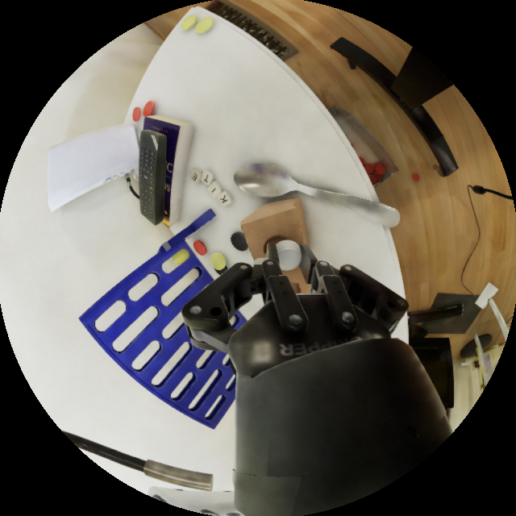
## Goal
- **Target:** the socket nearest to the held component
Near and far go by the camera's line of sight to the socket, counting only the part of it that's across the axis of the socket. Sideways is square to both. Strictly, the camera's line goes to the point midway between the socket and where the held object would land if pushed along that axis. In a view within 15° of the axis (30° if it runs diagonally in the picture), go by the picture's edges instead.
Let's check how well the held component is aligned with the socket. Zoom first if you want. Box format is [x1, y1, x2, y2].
[230, 190, 330, 290]
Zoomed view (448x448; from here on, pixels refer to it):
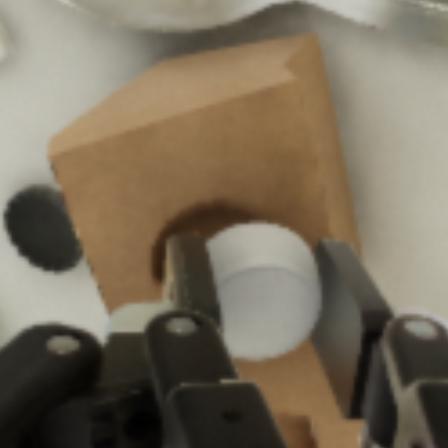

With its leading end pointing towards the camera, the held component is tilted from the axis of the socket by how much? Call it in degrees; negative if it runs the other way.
6

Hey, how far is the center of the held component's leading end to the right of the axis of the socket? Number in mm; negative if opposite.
6.2

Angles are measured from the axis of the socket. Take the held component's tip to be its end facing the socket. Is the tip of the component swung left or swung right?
It's swung right.
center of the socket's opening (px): (215, 261)
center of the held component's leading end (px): (252, 277)
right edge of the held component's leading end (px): (313, 257)
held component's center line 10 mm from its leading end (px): (258, 305)
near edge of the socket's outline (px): (192, 205)
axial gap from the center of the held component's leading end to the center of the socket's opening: 11.6 mm
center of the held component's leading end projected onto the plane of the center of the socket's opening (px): (242, 254)
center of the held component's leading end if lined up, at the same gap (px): (224, 284)
